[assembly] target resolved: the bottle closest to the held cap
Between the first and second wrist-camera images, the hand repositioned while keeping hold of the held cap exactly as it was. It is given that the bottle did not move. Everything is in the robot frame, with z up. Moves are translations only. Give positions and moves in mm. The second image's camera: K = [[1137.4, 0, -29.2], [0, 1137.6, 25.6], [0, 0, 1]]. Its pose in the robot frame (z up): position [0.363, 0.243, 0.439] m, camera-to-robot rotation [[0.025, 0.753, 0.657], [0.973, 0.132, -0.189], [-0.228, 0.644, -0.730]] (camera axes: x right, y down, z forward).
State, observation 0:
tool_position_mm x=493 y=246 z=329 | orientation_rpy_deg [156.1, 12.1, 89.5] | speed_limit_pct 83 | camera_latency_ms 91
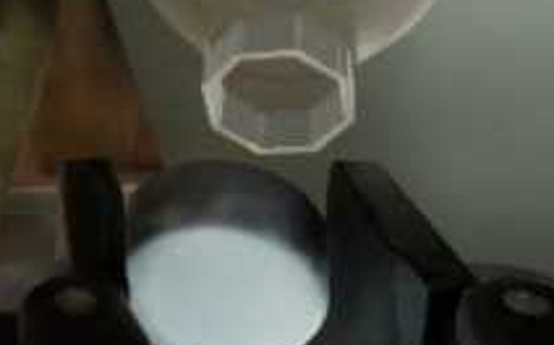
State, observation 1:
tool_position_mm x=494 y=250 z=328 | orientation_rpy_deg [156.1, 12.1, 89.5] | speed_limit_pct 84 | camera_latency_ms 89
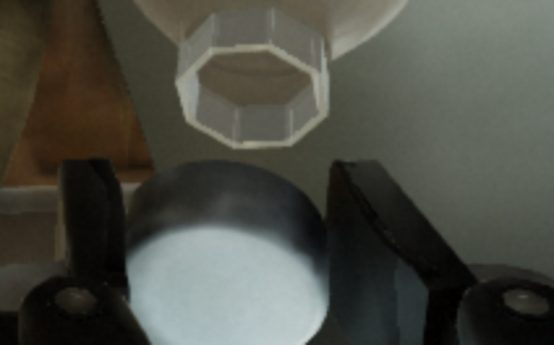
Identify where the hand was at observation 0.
x=493 y=246 z=329
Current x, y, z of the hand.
x=494 y=250 z=328
